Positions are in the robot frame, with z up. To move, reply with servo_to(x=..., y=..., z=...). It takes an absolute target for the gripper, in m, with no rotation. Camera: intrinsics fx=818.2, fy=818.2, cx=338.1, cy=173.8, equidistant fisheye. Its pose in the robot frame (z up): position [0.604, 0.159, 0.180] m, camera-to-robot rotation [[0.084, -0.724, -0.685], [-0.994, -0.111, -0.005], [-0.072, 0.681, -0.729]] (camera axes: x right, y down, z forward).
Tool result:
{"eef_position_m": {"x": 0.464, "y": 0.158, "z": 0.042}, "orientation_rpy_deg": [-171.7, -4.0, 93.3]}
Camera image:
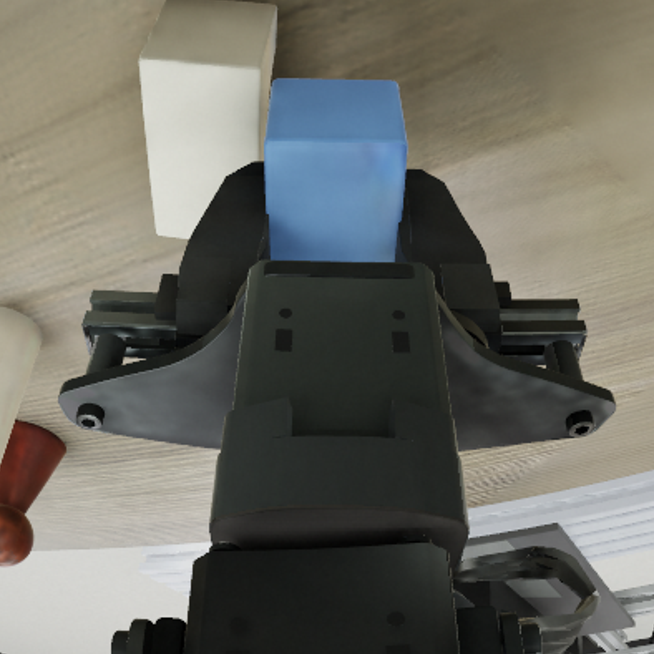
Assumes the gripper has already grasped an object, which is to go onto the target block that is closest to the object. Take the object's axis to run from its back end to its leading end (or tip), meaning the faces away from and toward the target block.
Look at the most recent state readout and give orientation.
[-171.7, -4.0, 93.3]
